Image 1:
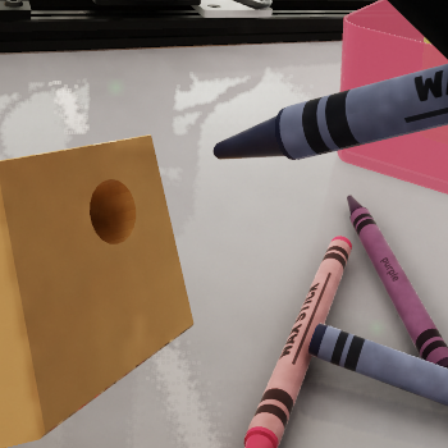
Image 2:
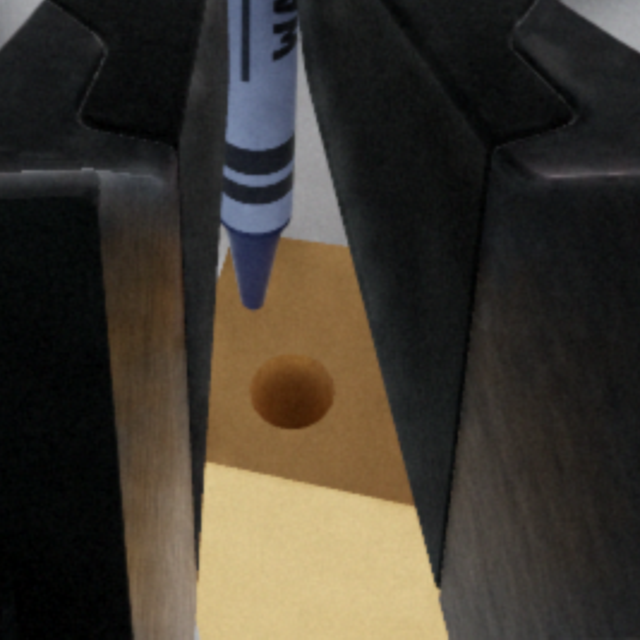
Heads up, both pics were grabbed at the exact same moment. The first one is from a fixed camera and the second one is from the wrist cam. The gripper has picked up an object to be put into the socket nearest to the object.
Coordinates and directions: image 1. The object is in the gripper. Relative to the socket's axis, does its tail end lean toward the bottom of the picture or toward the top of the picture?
down
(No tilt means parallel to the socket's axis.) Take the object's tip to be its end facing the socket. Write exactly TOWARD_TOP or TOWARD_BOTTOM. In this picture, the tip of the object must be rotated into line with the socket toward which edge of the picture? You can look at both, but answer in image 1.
TOWARD_BOTTOM
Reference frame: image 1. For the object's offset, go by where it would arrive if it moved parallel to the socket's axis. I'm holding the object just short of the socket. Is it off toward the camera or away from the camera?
It's off away from the camera.
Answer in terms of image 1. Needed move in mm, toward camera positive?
2 mm
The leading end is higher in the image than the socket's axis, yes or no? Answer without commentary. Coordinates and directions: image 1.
yes
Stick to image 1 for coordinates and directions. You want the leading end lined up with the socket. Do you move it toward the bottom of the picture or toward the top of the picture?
down
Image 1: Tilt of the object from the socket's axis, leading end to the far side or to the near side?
far side
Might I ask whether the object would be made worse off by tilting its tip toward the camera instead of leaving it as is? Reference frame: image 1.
No
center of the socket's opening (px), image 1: (113, 211)
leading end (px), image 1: (216, 151)
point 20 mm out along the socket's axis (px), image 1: (223, 177)
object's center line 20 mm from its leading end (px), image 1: (326, 124)
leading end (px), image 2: (252, 303)
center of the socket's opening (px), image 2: (292, 390)
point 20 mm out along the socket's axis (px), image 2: (273, 269)
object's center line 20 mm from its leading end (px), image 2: (254, 163)
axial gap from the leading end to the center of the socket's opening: 19 mm
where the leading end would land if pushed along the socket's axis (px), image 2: (271, 418)
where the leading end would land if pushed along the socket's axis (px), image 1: (115, 183)
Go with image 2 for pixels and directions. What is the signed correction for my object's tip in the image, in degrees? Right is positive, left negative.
7.4°
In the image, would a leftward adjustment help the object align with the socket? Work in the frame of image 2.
No
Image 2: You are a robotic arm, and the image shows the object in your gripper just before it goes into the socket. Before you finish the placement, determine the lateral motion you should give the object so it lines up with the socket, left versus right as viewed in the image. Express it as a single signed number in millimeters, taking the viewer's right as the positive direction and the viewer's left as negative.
+3 mm
